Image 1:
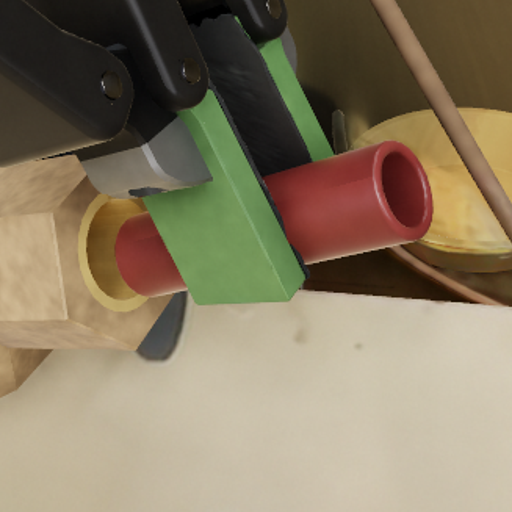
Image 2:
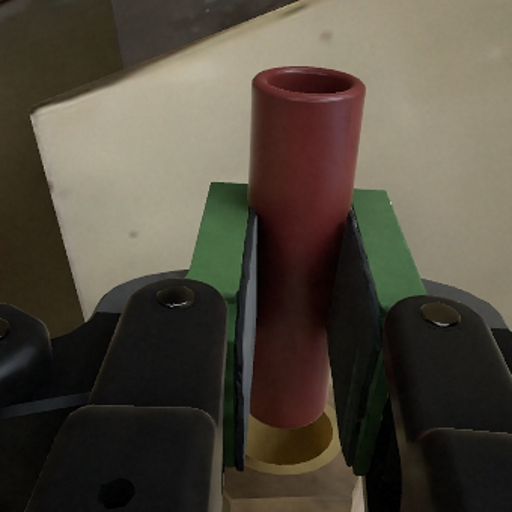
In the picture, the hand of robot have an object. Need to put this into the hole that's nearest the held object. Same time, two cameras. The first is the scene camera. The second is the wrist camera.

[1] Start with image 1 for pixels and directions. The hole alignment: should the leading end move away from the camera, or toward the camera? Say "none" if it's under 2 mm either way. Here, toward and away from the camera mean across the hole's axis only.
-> none
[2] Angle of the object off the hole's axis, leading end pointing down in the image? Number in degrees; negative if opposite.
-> 7
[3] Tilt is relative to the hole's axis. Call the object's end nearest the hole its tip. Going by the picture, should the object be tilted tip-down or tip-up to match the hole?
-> tip-up
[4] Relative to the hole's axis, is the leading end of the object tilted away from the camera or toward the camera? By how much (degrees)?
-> Away, 4°
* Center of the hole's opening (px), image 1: (122, 248)
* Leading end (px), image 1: (143, 255)
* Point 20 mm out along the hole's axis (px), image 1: (193, 243)
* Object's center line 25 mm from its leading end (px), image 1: (229, 233)
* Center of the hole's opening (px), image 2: (280, 426)
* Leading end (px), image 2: (284, 397)
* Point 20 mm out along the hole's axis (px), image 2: (286, 341)
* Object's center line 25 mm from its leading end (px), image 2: (291, 297)
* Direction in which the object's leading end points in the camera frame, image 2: [-0.05, 0.88, 0.47]
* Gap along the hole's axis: 5.7 mm
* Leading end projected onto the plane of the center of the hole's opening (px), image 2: (282, 420)
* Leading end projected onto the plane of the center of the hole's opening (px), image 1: (124, 257)
